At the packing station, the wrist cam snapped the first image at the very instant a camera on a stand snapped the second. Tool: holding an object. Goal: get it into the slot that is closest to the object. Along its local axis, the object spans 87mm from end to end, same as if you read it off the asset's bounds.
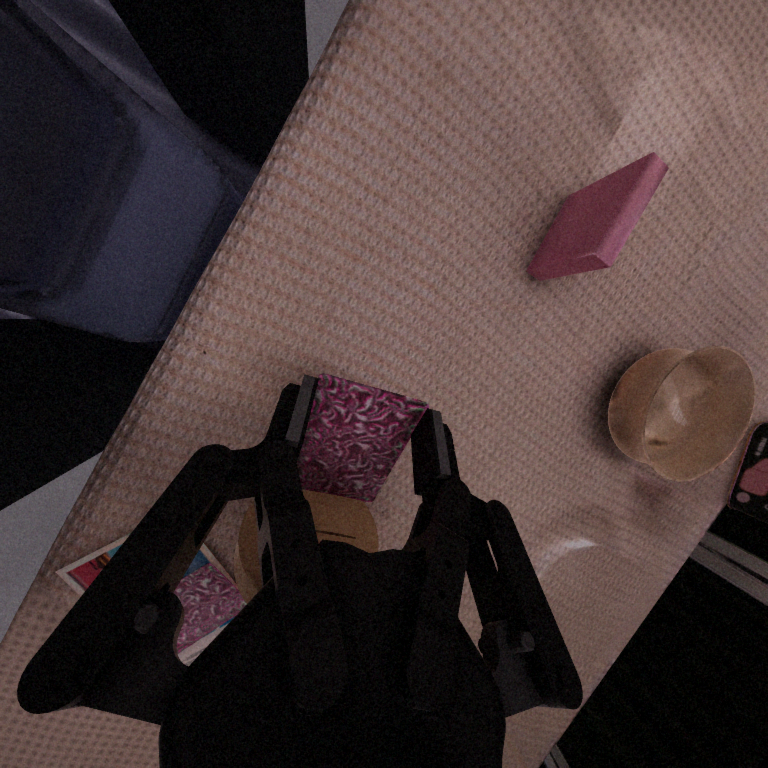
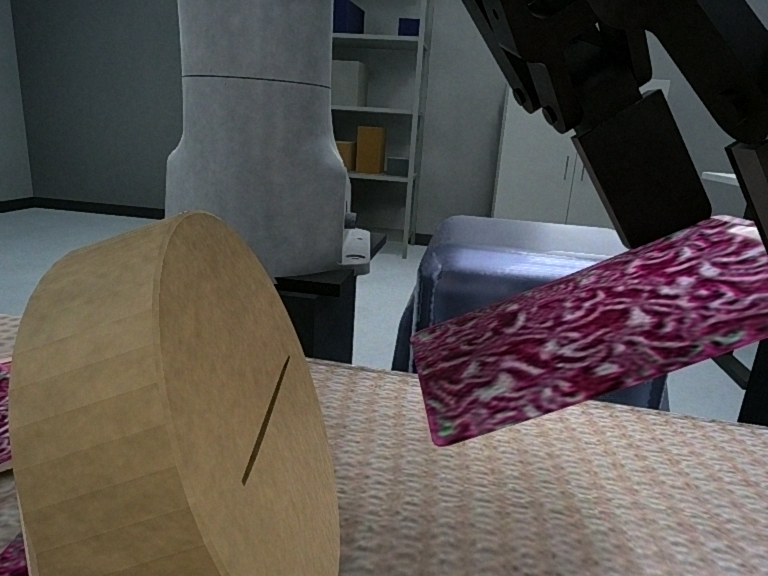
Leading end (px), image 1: (329, 494)
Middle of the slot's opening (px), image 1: (314, 530)
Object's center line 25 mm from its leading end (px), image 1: (340, 469)
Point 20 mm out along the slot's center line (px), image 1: (322, 512)
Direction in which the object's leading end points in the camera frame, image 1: [-0.36, 0.77, 0.52]
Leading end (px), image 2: (419, 380)
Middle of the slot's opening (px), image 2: (271, 405)
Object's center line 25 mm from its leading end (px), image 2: (526, 340)
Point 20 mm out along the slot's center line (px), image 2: (356, 379)
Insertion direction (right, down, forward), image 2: [-0.95, 0.31, 0.06]
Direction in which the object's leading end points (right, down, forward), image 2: [-0.93, 0.36, 0.07]
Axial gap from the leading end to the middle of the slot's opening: 33.1 mm
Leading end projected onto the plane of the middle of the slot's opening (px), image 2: (278, 424)
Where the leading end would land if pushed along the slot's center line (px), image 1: (316, 524)
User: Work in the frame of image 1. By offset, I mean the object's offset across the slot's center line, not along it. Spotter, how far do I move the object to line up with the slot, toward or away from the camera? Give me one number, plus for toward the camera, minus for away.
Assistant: +4.5 mm
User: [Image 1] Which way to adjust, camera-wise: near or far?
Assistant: Near.
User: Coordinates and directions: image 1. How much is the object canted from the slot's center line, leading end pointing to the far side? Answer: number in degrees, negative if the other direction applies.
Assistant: +3.2
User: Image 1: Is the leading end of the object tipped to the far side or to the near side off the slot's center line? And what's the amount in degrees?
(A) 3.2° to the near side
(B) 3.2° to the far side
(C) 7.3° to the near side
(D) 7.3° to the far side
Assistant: B
